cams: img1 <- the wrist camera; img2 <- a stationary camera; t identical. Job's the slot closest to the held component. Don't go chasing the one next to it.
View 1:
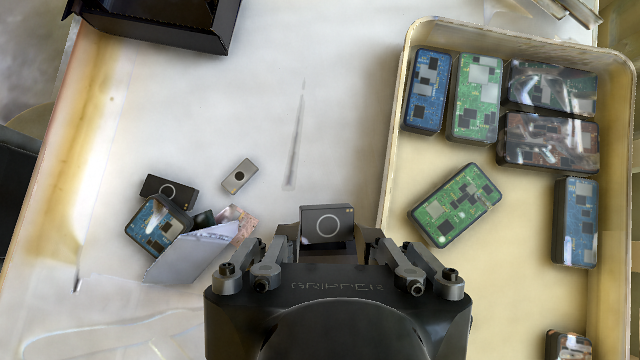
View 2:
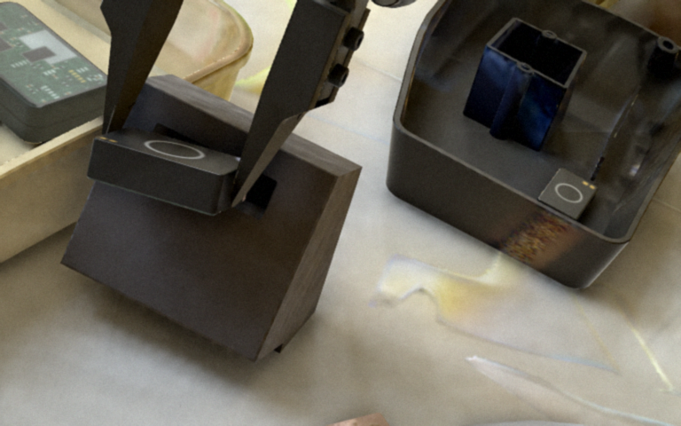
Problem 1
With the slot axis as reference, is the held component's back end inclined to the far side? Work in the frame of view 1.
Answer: Yes
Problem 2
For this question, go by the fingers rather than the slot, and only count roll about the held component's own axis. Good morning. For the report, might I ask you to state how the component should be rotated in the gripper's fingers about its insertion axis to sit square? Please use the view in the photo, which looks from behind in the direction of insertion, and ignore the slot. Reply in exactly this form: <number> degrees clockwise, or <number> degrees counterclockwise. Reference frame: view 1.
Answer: 11 degrees clockwise
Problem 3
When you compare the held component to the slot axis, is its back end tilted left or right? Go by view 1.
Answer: Right
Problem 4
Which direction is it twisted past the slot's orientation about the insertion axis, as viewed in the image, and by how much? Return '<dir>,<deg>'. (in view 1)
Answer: counterclockwise,10
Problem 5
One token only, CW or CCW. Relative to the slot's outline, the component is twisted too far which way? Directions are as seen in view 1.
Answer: CCW
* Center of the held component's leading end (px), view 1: (326, 239)
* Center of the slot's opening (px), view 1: (319, 246)
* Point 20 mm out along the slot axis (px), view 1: (318, 219)
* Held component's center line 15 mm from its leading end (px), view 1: (326, 218)
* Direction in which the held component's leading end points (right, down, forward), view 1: [0.00, 0.98, 0.20]
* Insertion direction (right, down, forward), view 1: [0.03, 0.96, 0.27]
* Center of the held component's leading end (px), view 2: (187, 163)
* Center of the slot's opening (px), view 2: (208, 171)
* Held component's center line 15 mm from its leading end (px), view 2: (166, 171)
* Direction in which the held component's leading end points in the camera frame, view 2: [0.28, -0.17, 0.94]
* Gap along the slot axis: 4.8 mm
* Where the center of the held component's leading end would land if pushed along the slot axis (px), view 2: (193, 161)
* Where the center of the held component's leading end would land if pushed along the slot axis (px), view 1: (326, 246)
